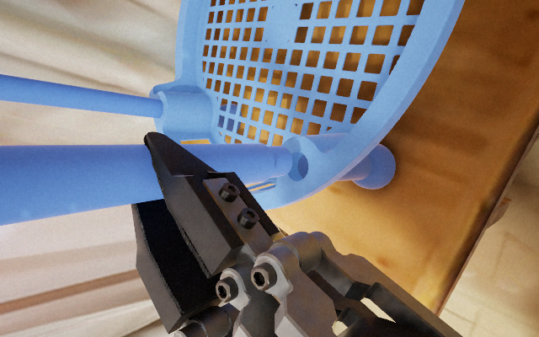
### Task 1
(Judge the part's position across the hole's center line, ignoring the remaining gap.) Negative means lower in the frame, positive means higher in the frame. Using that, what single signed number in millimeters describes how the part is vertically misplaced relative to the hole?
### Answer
+3 mm
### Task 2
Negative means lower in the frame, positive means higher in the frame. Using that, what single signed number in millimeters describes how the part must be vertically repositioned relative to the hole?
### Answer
-3 mm
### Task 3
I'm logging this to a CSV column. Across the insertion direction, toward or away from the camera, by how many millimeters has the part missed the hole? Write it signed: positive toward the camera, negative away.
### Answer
2
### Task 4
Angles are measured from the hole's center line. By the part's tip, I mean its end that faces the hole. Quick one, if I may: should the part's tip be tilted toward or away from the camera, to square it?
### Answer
Toward
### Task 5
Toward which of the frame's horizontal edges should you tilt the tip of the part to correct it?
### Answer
Toward the bottom edge
